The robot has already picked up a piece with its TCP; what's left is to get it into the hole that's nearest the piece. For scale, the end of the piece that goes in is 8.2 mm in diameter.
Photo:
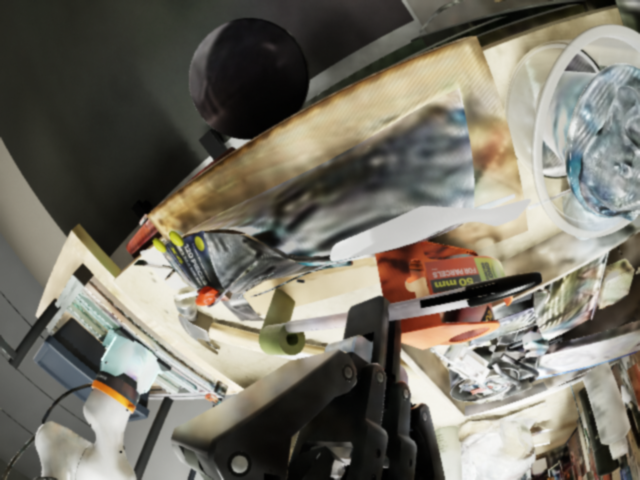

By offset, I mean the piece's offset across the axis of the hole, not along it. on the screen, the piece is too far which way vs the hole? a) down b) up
b

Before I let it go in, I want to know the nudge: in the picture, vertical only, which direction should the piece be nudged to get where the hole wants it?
Down

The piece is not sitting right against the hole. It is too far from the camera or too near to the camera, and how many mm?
Too near to the camera, by 2 mm.

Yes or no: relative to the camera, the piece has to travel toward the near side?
No

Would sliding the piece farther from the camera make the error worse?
No
